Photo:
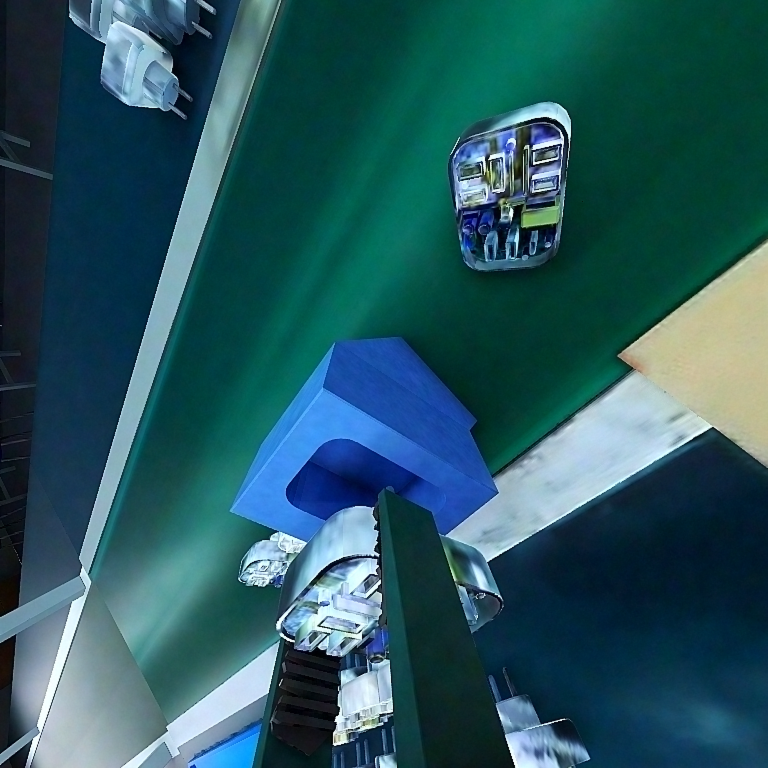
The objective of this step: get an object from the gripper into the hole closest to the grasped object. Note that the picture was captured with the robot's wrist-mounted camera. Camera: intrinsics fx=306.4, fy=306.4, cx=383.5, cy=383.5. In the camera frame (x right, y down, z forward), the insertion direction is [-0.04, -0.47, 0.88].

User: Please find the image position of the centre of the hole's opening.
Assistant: [367, 498]
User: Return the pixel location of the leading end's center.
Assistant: [379, 498]
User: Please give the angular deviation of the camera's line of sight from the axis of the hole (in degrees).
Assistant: 49°
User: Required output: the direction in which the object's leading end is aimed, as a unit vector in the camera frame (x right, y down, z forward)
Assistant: [-0.12, -0.46, 0.88]
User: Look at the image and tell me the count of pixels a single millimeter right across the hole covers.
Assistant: 1.8
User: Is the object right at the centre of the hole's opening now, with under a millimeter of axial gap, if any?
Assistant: yes
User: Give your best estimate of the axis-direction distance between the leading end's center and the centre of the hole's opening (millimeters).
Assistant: 0.9 mm
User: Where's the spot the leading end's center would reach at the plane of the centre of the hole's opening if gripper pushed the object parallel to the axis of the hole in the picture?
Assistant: [379, 497]
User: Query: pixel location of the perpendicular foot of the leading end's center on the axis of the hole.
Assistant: [367, 499]
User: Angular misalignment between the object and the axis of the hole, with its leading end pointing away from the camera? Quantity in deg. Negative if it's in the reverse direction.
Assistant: 1
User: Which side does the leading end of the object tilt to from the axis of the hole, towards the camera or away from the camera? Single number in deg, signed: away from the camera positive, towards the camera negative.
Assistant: 1
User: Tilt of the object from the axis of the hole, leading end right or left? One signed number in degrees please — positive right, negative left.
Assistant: -5
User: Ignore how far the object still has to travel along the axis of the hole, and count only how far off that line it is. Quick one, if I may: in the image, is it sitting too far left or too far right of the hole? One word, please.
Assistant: right
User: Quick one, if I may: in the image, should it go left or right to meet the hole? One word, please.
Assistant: left
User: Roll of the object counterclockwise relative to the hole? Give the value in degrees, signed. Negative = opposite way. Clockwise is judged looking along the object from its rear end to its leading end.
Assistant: 2
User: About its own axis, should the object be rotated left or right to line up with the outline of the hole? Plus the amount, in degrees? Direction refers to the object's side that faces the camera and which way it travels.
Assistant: right, 2°
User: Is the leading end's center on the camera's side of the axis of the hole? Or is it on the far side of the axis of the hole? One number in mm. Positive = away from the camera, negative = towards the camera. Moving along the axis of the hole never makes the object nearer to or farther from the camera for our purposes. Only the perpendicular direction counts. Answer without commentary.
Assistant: -0.4
